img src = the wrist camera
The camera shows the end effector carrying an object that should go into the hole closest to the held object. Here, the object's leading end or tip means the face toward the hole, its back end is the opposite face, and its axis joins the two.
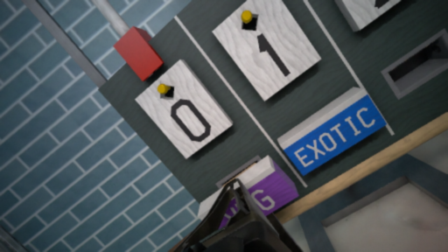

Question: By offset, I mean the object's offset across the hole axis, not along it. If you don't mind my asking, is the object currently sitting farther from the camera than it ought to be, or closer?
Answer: closer
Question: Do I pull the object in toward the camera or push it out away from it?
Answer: Push it out away from the camera, 3.3 mm.
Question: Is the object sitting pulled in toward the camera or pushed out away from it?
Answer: Pulled in toward the camera, 3.3 mm.
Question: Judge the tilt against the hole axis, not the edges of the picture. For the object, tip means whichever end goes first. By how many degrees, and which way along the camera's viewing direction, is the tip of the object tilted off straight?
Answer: 7° toward the camera
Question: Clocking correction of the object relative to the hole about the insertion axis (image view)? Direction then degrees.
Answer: CW 3 deg
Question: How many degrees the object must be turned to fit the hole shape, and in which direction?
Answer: 3° clockwise
